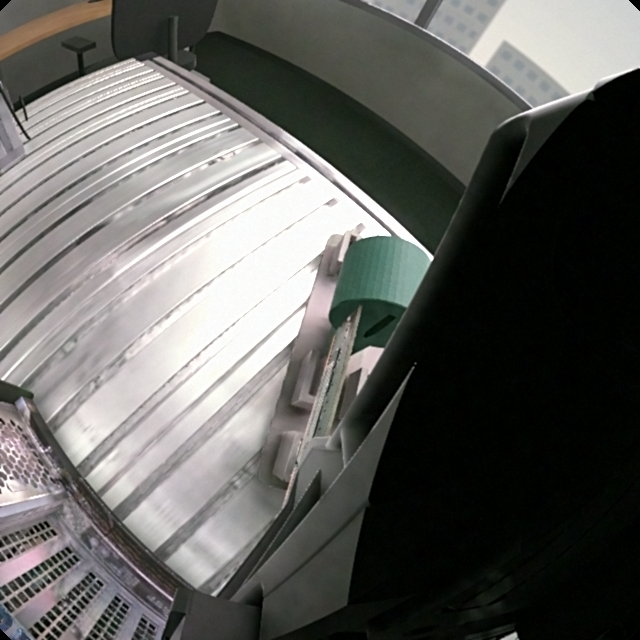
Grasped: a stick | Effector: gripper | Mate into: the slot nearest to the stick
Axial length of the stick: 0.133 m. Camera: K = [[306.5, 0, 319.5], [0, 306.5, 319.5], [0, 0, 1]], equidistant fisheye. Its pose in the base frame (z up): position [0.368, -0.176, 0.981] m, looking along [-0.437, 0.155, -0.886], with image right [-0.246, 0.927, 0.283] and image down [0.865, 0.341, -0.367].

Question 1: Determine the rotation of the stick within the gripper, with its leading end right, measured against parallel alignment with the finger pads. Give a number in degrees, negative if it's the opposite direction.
0.1
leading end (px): [347, 319]
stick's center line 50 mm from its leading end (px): [321, 414]
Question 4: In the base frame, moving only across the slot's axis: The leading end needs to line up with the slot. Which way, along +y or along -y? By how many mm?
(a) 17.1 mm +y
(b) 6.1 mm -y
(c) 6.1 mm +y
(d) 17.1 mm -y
a
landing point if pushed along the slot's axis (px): [348, 315]
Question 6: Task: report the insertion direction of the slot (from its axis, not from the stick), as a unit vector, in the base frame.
[-1.00, 0.00, 0.00]
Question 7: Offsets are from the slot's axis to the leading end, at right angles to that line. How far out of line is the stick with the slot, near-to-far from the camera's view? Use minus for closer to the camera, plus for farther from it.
-6.2 mm
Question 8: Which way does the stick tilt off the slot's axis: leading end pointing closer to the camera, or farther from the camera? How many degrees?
farther, 5.5°
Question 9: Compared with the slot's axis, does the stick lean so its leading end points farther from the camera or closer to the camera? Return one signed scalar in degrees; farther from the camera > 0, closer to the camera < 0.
5.5
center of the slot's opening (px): [377, 327]
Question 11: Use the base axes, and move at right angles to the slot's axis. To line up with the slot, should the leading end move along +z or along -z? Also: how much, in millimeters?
-z, 0.7 mm
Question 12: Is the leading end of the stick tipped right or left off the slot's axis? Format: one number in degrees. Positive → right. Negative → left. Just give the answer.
1.1
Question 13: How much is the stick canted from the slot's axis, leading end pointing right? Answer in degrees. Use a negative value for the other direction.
1.1
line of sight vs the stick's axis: 57.3°
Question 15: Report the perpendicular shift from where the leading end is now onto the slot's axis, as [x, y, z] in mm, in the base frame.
[0.0, 17.1, -0.7]
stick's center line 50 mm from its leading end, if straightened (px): [323, 417]
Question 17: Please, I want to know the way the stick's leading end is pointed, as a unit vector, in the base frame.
[-1.00, 0.05, -0.09]
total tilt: 5.6°
